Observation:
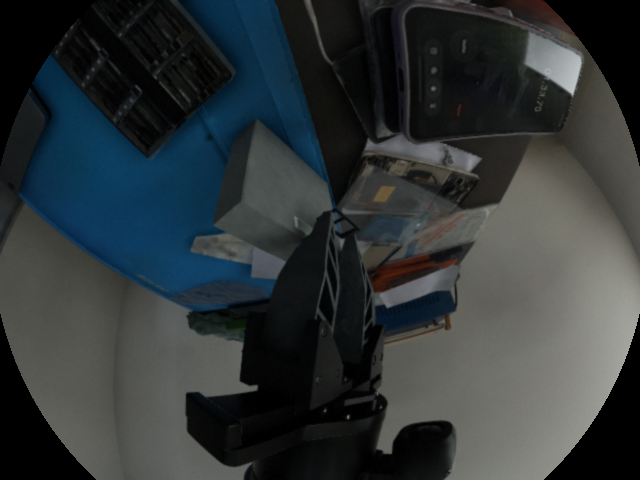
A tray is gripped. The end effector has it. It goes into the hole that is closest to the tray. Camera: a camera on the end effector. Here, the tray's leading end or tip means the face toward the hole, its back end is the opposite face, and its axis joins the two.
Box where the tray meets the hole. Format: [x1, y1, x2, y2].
[270, 190, 370, 290]
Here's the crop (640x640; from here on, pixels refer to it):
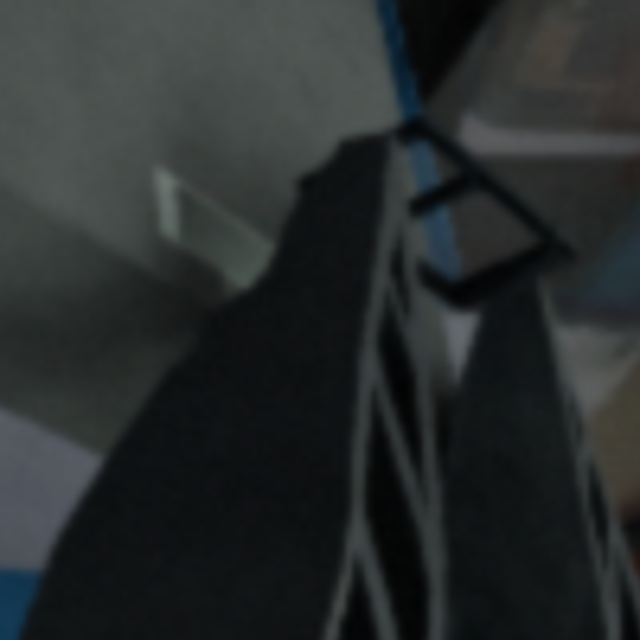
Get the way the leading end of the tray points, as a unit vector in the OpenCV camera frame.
[-0.81, 0.38, 0.44]
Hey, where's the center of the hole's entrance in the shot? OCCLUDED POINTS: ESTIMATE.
(303, 295)
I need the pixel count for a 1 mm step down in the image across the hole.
10.9
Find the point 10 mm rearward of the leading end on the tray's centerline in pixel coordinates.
(470, 210)
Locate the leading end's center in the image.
(380, 253)
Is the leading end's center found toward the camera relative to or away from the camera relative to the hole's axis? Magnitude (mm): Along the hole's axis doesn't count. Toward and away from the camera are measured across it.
Away, 7.5 mm
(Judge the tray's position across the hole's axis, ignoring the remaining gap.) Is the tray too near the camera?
No
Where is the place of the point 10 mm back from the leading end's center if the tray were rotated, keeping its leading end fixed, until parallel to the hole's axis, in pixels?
(469, 207)
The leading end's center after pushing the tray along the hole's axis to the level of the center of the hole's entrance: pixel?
(332, 278)
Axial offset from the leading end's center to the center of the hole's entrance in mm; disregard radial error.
5.6 mm
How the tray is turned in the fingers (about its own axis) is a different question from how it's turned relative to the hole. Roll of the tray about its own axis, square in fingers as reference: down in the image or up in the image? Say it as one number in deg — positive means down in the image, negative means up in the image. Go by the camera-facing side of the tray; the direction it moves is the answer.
+1
